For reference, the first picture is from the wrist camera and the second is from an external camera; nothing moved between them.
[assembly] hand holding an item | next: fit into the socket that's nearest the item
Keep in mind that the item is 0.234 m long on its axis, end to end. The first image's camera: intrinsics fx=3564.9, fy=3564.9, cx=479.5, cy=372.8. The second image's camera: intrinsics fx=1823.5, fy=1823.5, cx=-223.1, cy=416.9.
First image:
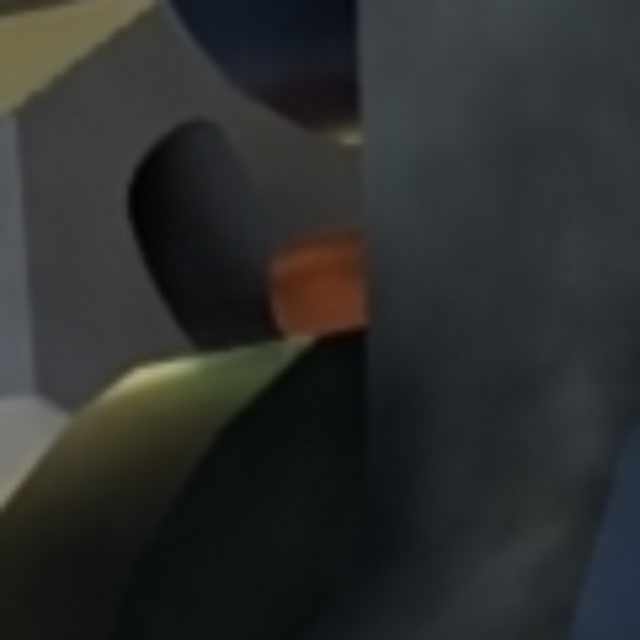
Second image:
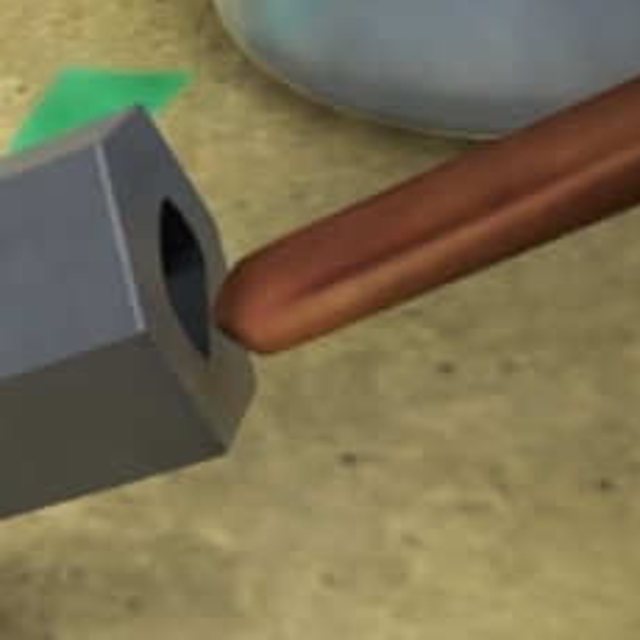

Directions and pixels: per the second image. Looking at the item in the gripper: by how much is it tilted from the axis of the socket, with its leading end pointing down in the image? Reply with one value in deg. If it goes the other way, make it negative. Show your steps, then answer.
Leading end at (217, 322)
30 mm back along its center line: (524, 187)
If it were straight, that would be at (537, 216)
The difference has a component of 32.4 px up in the image
At about 11.33 px/mm, that's 32.4 / 11.33 = 2.9 mm
Its tail end leans asin(2.9 / 30) = 6° that way, so its leading end points down in the image
Answer: 6

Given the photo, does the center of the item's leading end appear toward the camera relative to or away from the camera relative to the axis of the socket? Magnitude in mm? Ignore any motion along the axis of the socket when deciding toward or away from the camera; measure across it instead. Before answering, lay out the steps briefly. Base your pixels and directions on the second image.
The second image: leading end at (217, 322), socket at (184, 272)
The first image: leading end at (291, 318), socket at (211, 248)
Let g be the gap along the axis, d the offset away from the second image's camera, and s the offset downward in the second image
s ≈ 5.6 mm
In the second image it looks 1.4 mm out along the axis: 0.96 g + 0.27 d = 1.4
In the first image it looks 5.5 mm across the axis (down is positive): -0.96 d + 0.29 s = 5.5
Solving: g = 2.6 mm, d = -4.0 mm
Answer: Toward, 4.0 mm

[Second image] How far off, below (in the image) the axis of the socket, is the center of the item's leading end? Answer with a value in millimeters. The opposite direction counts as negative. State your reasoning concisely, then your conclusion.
Leading end at (217, 322), socket at (184, 272)
Gap along the axis ≈ 2.6 mm
Pushed straight in, it lands at (191, 330)
Its miss has a component of 57.6 px down in the image
Scale that way ≈ 10.2 px/mm
Offset = 57.6 / 10.2 = 5.6 mm
Answer: 5.6

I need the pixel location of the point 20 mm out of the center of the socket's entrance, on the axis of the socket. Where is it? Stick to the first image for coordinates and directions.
(405, 224)

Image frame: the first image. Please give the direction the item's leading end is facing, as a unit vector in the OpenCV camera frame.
[-0.62, 0.05, 0.78]

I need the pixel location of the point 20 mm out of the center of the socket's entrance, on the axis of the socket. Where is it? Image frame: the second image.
(383, 203)

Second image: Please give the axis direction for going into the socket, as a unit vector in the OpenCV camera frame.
[-0.83, 0.29, 0.48]

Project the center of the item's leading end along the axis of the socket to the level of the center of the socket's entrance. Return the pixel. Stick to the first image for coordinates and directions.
(267, 320)
